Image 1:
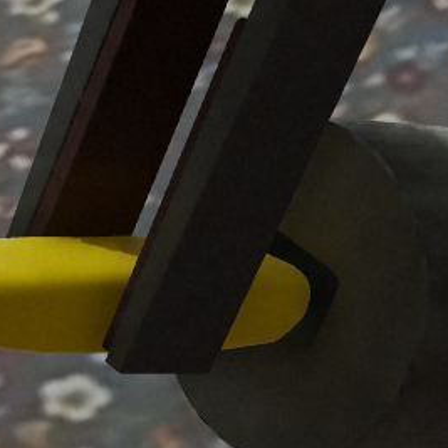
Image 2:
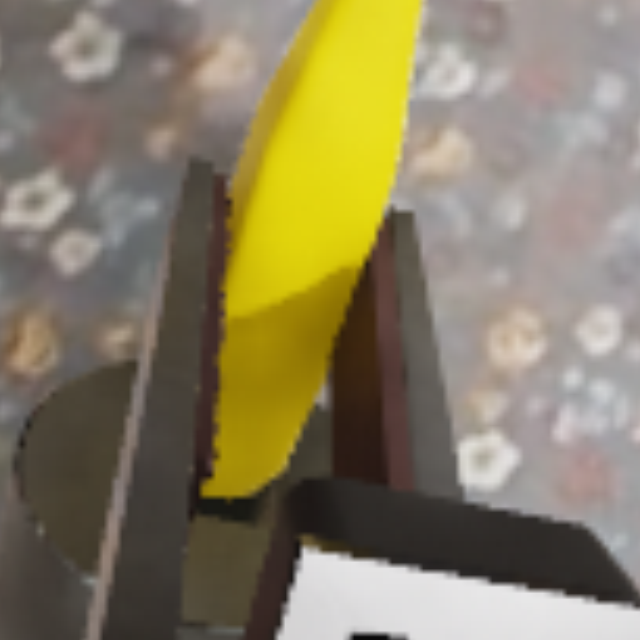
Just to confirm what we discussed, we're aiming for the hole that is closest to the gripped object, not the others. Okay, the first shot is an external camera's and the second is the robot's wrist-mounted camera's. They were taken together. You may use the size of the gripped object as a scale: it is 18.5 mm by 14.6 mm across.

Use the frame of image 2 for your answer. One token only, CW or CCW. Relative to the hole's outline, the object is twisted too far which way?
CCW
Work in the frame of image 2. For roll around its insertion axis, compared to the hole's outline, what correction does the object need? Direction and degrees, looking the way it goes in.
Clockwise 10°
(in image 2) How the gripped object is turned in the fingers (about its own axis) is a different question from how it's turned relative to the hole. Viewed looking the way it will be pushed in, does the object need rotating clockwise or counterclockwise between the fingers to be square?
clockwise
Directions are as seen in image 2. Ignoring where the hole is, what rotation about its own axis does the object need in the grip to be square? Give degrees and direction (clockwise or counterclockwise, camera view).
8° clockwise
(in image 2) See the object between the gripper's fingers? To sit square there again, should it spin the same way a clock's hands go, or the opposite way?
It should spin the same way as a clock's hands, by 8°.
